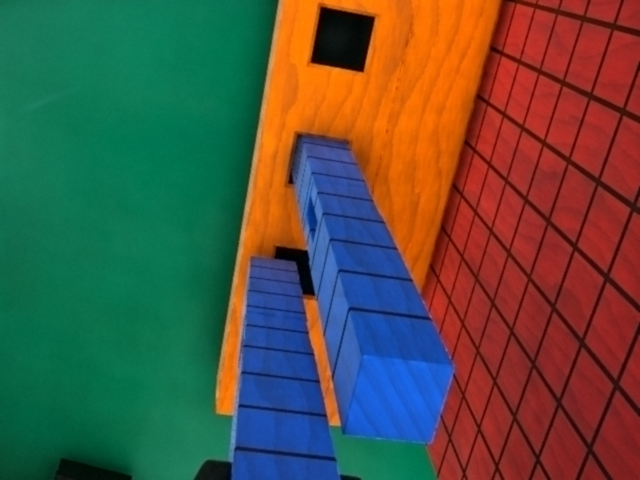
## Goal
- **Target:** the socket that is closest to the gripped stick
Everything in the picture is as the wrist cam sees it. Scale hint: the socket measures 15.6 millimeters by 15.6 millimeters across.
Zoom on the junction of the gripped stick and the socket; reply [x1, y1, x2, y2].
[160, 220, 350, 410]
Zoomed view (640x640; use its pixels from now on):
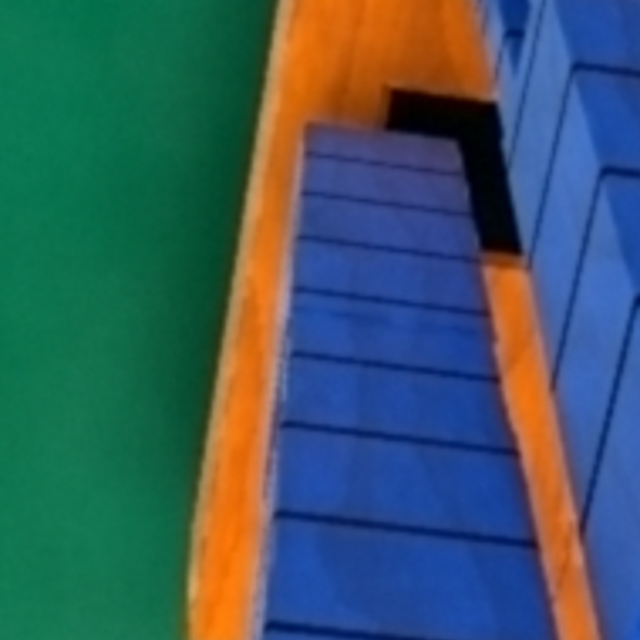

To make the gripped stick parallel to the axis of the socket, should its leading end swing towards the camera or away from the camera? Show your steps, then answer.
If it were straight, the gripped stick would be seen about 26° from end-on
It's seen about 14° from end-on
Its rear end leans 26 - 14 = 12° towards the camera, so its leading end points away from the camera
So: Towards

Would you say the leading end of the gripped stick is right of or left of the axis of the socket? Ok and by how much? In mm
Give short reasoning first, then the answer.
Leading end at [370, 204], socket at [460, 178]
Gap along the axis ≈ 4.4 mm
Pushed straight in, it lands at [369, 183]
Its miss has a component of 91.5 px left
Scale that way ≈ 10.78 px/mm
Offset = 91.5 / 10.78 = 8.5 mm
So: Left, 8.5 mm
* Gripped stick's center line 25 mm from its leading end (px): [373, 278]
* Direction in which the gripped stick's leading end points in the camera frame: [-0.08, -0.18, 0.98]
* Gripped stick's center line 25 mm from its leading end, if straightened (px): [380, 340]
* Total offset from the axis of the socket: 8.5 mm
